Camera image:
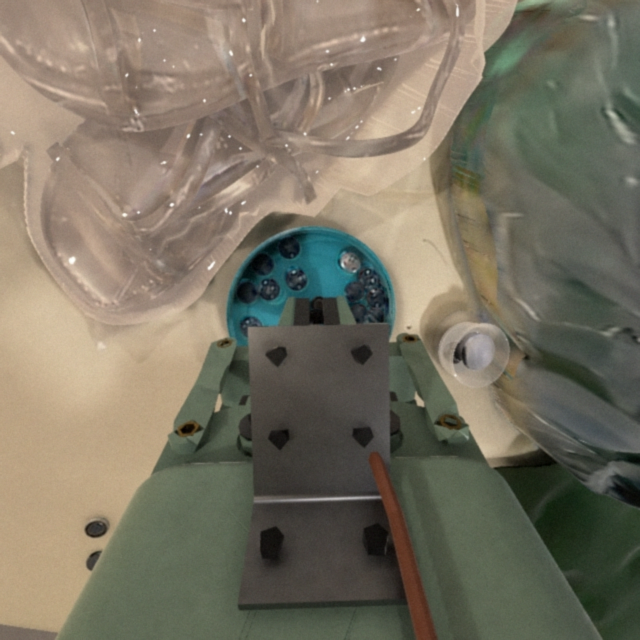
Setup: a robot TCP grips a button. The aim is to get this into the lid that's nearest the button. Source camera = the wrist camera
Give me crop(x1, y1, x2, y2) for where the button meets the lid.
crop(180, 160, 450, 430)
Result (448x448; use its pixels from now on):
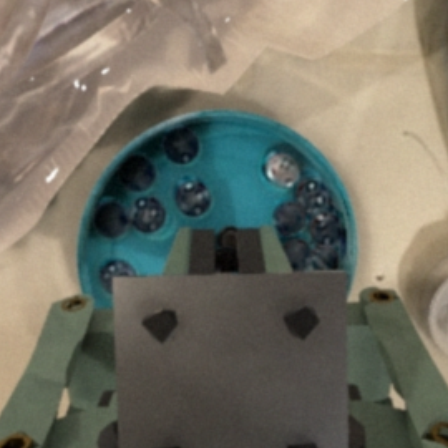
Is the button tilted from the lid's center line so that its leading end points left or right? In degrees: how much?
Hard to tell from this view: probably between 14 degrees left and 25 degrees right. I'd look again from closer, or from another side.
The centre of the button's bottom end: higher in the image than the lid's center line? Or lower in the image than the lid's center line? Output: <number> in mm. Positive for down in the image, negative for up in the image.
0
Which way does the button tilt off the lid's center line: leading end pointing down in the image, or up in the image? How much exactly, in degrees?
Unclear from this view: probably between 54 degrees up and 15 degrees up. I'd look again from closer, or from another side.
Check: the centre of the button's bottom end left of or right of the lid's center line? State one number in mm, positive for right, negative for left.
-1
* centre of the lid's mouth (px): (225, 258)
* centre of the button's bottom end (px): (226, 261)
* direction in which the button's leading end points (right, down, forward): [-0.03, -0.54, 0.84]
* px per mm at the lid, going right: 2.7
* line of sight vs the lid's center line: 15 degrees
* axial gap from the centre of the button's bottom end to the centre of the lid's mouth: 6 mm
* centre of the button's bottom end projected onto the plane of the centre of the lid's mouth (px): (223, 259)
